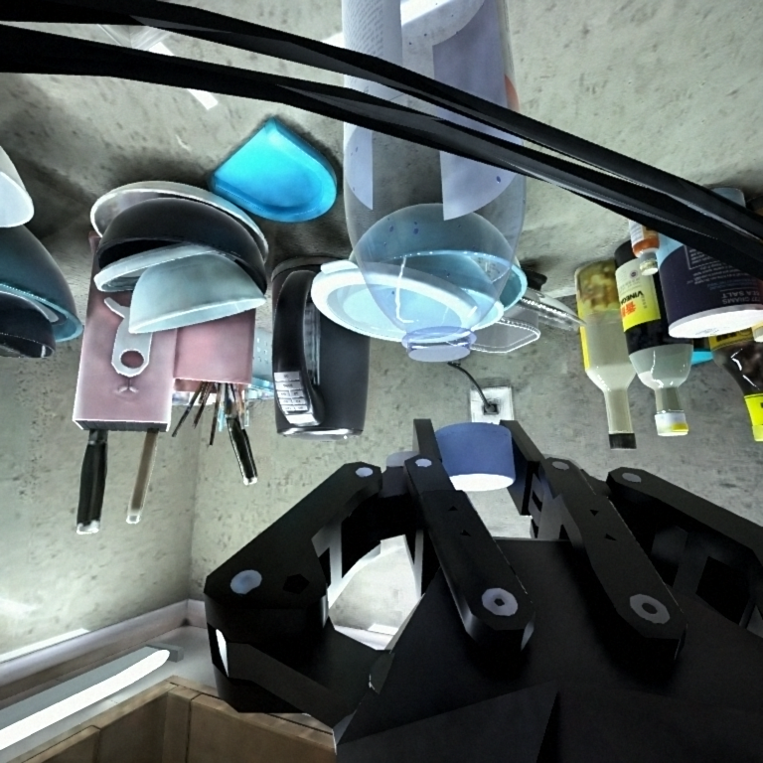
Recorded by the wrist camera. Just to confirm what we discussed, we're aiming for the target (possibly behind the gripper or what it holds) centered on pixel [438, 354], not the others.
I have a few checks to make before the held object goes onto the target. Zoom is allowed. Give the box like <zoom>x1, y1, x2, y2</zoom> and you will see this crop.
<zoom>320, 270, 540, 490</zoom>
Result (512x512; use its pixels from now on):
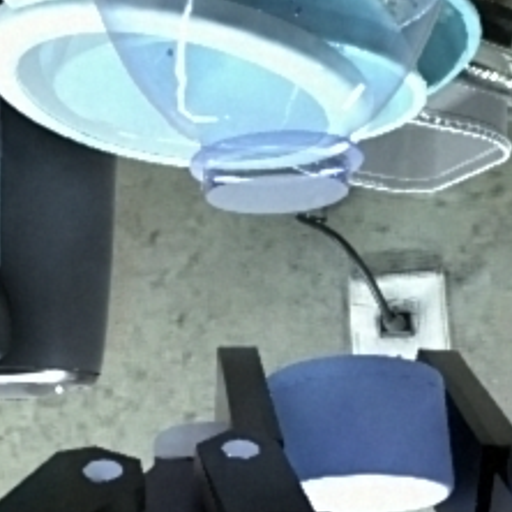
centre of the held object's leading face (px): (349, 385)
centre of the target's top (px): (276, 195)
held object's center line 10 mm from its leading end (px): (354, 444)
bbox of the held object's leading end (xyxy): [260, 353, 442, 412]
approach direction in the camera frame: [-0.01, -0.98, 0.21]
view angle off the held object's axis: 71°
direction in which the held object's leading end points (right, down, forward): [0.02, -0.89, 0.45]
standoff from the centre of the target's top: 33.5 mm
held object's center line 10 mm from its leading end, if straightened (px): (353, 446)
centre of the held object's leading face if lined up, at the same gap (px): (285, 386)
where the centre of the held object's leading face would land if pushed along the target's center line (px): (338, 194)
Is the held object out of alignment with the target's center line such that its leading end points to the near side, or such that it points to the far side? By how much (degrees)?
far side, 15°
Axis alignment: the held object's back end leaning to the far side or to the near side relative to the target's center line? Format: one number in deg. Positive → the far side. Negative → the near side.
-15
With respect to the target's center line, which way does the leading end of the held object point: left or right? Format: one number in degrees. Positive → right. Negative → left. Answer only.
-1
